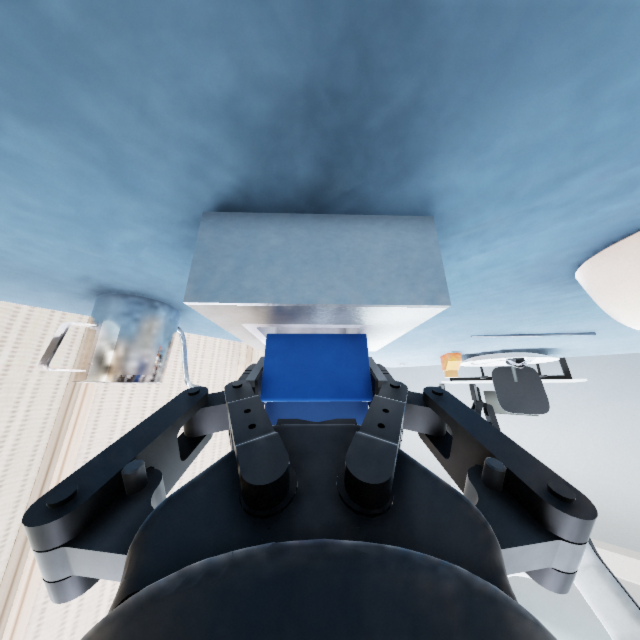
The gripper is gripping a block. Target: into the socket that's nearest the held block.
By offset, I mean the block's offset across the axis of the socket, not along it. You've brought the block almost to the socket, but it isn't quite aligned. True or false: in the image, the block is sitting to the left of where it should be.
False
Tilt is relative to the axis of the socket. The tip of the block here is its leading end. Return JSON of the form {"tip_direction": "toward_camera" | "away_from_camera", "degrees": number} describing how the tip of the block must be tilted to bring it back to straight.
{"tip_direction": "toward_camera", "degrees": 5}
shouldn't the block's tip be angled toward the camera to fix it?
yes
